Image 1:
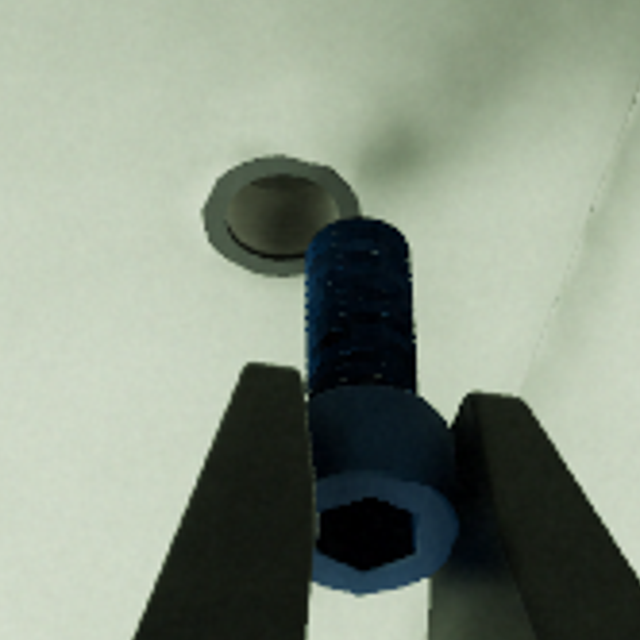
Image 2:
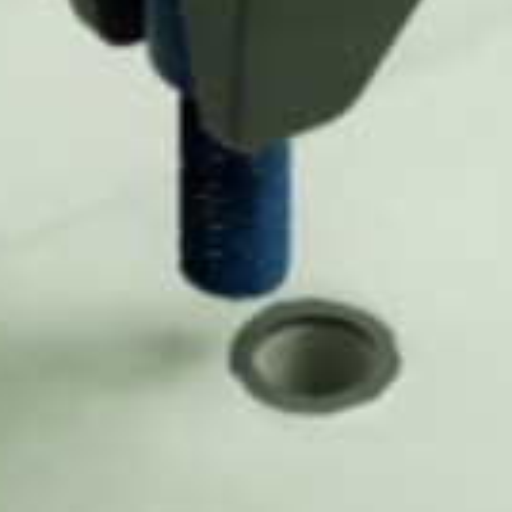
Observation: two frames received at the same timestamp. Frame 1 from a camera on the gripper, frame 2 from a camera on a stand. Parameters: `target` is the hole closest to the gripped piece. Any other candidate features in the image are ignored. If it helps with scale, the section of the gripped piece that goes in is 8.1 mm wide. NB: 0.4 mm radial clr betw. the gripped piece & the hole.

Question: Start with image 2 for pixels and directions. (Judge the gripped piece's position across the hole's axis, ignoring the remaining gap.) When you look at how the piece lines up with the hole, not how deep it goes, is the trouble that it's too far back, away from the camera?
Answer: Yes

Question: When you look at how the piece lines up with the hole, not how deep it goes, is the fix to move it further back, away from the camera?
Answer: No

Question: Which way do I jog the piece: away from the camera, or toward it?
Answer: toward

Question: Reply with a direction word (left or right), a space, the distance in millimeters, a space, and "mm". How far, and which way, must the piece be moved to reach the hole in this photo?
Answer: right 6 mm

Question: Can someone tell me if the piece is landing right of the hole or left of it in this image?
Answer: It's landing left of it.

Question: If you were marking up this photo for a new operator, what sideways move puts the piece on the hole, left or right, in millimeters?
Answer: Right, 6 mm
